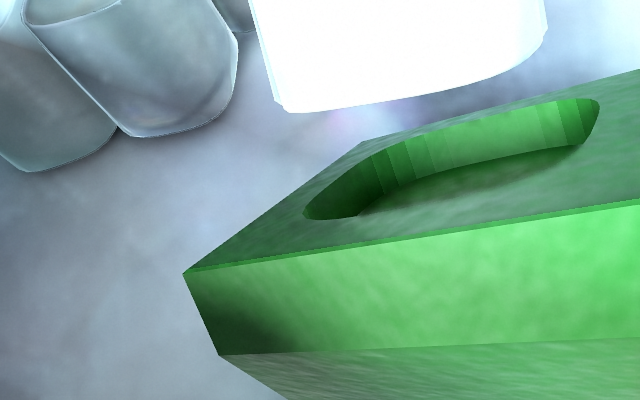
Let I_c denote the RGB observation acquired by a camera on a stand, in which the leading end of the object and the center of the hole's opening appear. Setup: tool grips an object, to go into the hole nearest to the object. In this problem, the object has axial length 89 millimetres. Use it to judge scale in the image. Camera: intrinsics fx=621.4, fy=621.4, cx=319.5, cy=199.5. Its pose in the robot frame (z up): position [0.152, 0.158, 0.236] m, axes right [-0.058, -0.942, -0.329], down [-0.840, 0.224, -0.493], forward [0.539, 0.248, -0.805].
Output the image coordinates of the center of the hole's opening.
(448, 155)

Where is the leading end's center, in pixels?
(413, 74)

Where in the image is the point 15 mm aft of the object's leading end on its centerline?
(403, 25)

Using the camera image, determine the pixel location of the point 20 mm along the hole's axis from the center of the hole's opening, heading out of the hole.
(426, 86)

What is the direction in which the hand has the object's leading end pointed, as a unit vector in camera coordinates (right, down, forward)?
[0.25, 0.92, 0.30]

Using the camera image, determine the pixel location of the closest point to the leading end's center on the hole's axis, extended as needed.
(424, 79)

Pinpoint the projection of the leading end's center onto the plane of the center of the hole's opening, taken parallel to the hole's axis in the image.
(435, 141)

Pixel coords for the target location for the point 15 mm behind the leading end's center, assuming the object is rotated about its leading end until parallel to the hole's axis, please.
(398, 26)

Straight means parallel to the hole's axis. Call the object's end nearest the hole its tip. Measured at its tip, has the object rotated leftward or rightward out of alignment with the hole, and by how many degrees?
Leftward, 6°

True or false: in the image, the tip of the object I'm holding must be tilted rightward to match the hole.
True

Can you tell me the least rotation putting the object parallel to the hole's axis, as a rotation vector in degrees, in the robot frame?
[-5, 3, 4]

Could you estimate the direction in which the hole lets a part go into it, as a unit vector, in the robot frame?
[-0.66, -0.07, -0.75]

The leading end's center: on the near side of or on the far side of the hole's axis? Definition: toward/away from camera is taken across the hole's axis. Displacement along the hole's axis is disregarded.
far side

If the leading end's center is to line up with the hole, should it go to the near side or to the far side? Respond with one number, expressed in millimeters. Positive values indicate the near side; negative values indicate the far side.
23.4

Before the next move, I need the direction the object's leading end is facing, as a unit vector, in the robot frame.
[-0.63, 0.04, -0.78]

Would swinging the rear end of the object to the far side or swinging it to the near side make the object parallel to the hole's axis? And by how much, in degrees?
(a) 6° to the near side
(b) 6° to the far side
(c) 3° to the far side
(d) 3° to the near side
c

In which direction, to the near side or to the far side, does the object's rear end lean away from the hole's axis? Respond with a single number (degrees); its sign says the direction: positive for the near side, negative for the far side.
3
